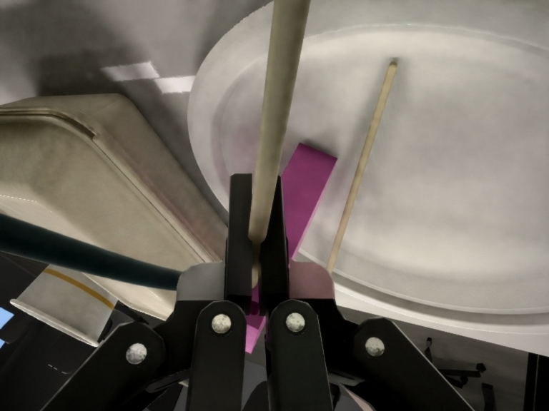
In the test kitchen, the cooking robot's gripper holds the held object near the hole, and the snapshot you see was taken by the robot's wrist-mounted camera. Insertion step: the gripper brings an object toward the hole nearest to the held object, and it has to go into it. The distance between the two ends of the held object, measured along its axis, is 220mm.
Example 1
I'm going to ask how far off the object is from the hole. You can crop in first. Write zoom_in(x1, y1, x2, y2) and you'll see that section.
zoom_in(200, 250, 300, 350)
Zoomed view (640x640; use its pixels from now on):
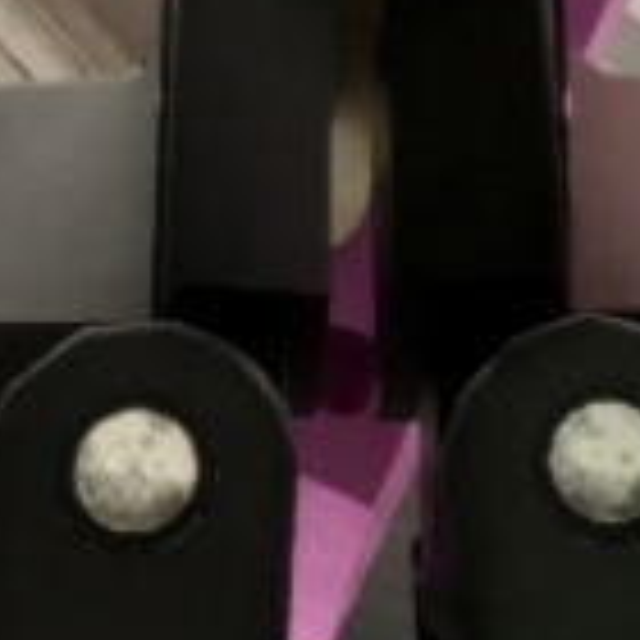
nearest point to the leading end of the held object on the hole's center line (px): (363, 257)
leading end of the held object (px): (320, 204)
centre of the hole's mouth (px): (338, 370)
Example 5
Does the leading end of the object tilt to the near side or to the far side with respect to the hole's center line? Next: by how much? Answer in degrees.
1 degree to the far side
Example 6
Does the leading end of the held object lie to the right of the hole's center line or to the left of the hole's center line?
left
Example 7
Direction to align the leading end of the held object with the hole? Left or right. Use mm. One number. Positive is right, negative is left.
3
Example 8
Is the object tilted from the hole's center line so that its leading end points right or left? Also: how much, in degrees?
0 degrees
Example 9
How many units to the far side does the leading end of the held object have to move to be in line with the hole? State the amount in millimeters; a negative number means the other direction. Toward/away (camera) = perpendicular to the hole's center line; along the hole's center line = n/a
-3
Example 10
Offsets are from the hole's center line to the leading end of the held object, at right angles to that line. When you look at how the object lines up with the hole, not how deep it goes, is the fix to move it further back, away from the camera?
No
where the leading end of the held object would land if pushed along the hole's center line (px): (301, 322)
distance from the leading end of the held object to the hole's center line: 4 mm
